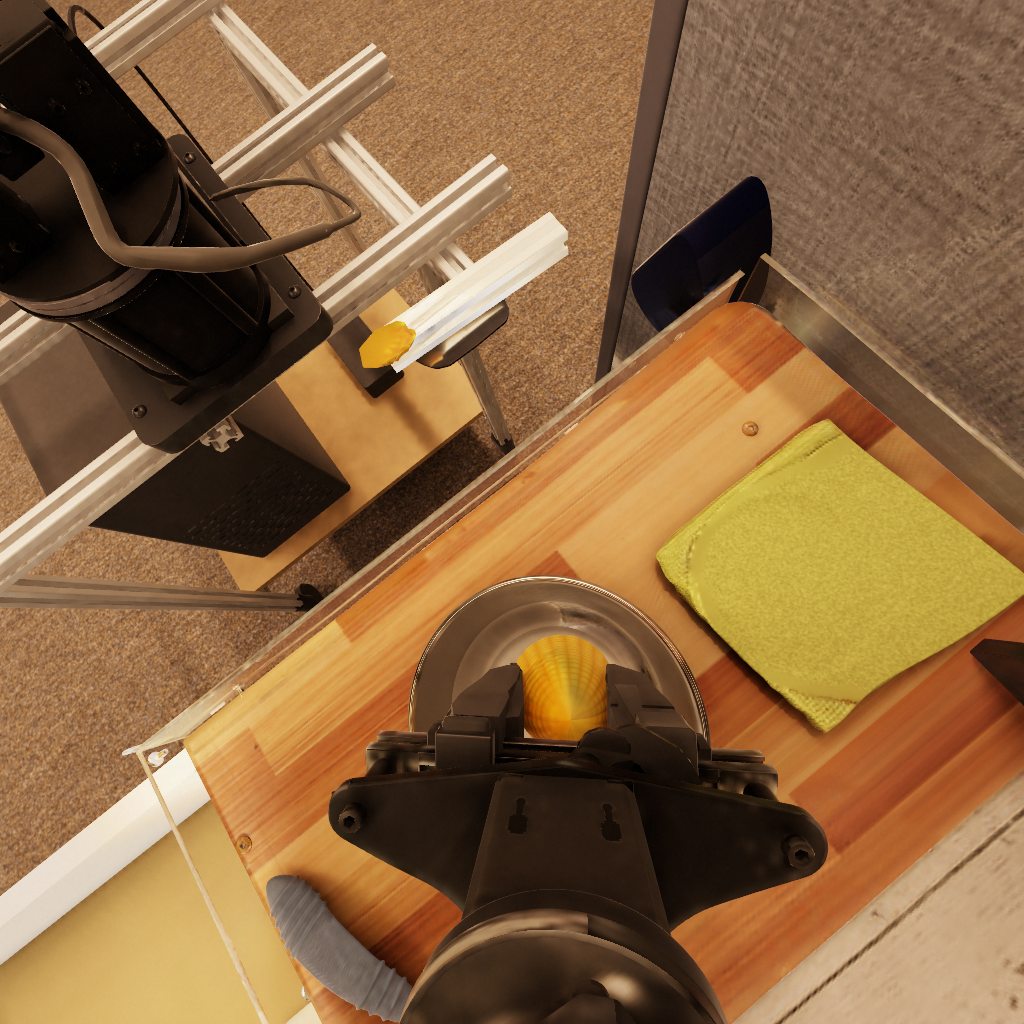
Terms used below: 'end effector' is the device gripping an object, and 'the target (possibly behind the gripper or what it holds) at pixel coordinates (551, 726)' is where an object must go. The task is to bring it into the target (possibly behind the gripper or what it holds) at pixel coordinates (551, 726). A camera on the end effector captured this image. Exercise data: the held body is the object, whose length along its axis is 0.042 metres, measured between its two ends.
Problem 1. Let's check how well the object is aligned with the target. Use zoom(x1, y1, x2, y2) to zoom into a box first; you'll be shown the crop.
zoom(350, 350, 970, 970)
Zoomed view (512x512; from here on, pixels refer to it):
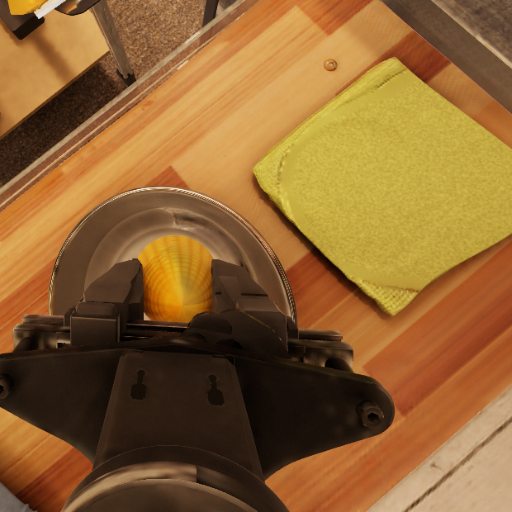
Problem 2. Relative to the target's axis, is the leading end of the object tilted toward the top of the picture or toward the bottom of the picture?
Up
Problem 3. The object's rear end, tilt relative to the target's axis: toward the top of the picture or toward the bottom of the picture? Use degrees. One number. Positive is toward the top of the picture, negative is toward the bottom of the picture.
-3
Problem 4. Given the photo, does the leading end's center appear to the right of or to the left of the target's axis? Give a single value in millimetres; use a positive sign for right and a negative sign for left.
4.8
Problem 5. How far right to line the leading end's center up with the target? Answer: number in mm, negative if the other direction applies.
-4.8
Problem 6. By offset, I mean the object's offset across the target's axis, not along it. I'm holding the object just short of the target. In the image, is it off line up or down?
up
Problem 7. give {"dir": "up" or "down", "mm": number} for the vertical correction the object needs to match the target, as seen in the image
{"dir": "down", "mm": 14.5}
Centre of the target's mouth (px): (166, 310)
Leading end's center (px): (175, 280)
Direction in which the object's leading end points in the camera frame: [0.06, 0.16, 0.99]
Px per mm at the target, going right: 2.1
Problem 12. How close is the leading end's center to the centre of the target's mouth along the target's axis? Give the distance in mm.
Can't tell exactly when looking along the axis: roughly 0 to 16 mm. A look from the side would settle it.
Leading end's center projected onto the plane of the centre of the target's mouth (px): (176, 278)
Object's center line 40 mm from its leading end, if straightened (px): (172, 297)
